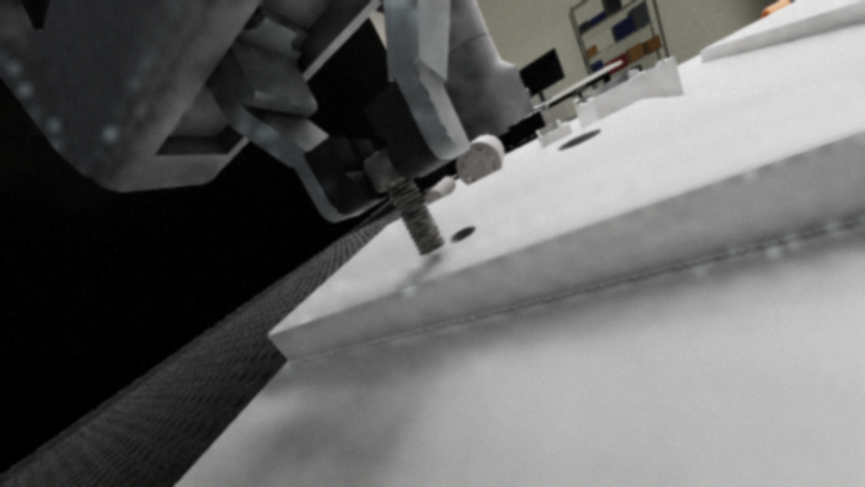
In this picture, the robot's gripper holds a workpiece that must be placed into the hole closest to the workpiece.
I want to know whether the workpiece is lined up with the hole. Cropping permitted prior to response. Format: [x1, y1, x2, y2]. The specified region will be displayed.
[350, 100, 560, 310]
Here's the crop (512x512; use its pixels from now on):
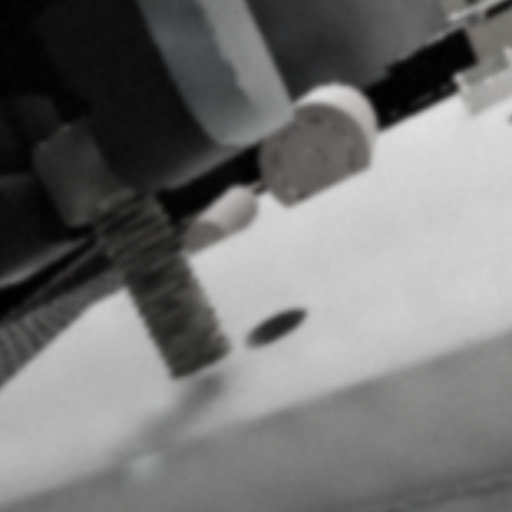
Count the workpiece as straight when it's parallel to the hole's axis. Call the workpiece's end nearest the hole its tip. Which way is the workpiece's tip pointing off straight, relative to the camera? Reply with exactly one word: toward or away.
toward
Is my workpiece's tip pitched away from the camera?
No.
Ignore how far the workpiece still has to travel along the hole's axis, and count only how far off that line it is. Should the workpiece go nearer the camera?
No
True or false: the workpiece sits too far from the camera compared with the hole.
False
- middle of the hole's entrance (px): (272, 327)
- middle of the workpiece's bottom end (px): (202, 363)
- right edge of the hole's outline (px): (304, 309)
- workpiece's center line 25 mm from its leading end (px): (98, 162)
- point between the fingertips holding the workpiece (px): (124, 225)
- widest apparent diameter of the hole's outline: 73 px
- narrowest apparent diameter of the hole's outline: 21 px
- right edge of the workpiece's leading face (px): (235, 347)
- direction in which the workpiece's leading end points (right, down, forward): [0.46, 0.88, 0.12]
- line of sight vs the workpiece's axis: 81.9 deg
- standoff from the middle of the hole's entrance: 2.4 mm
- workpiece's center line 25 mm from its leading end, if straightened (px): (85, 164)
